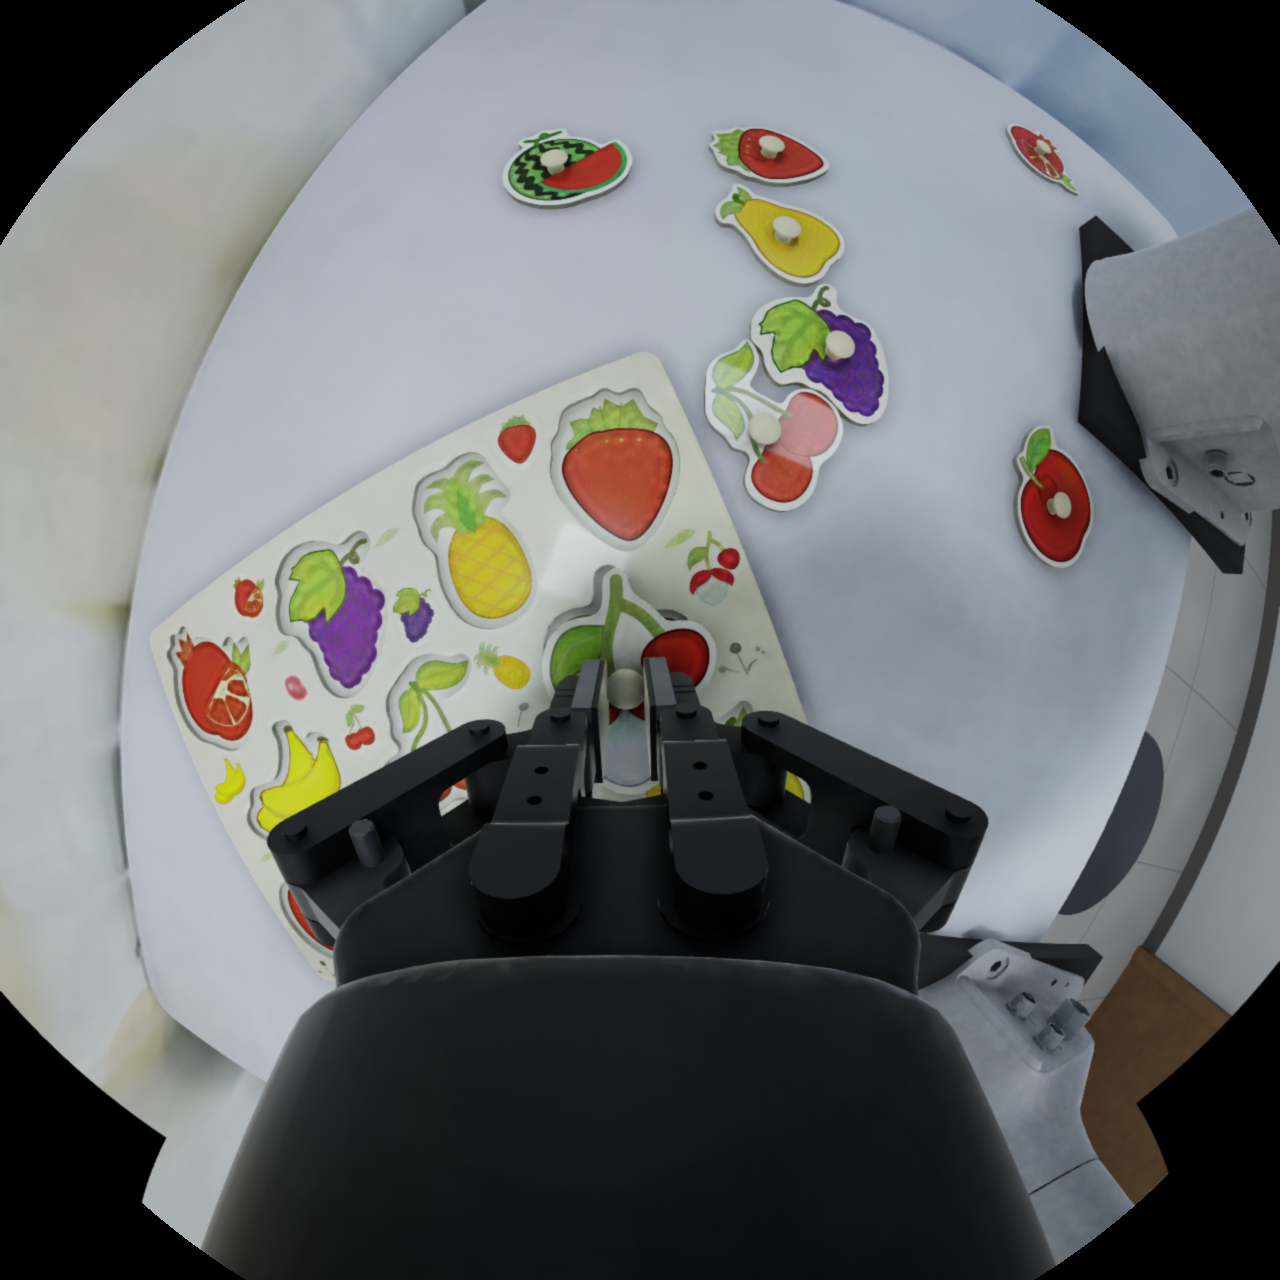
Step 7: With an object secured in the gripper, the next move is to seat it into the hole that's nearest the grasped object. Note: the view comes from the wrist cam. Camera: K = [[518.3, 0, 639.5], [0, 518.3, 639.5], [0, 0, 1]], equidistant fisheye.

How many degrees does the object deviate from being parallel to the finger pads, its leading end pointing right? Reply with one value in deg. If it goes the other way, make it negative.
0

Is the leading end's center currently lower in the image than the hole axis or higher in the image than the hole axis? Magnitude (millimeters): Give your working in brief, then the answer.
Leading end at (621, 687), hole at (613, 671)
Gap along the axis ≈ 26.3 mm
Pushed straight in, it lands at (623, 673)
Its miss has a component of 2.0 px down in the image
Scale that way ≈ 2.59 px/mm
Offset = 2.0 / 2.59 = 0.8 mm
So: Lower, 0.8 mm

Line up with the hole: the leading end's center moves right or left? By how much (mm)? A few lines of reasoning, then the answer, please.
Leading end at (621, 687), hole at (613, 671)
Gap along the axis ≈ 26.3 mm
Pushed straight in, it lands at (623, 673)
Its miss has a component of 10.2 px right
Scale that way ≈ 2.63 px/mm
Offset = 10.2 / 2.63 = 3.9 mm
So: Left, 3.9 mm

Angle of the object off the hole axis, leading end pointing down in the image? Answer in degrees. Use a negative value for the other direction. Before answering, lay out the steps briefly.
Leading end at (621, 687)
10 mm back along its center line: (621, 697)
If it were straight, that would be at (621, 693)
The difference has a component of 3.5 px down in the image
At about 3.13 px/mm, that's 3.5 / 3.13 = 1.1 mm
Its tail end leans asin(1.1 / 10) = 6° that way, so its leading end points up in the image
So: -6
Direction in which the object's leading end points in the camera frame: [-0.02, -0.22, 0.98]
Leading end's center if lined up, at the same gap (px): (610, 685)
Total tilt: 6 degrees
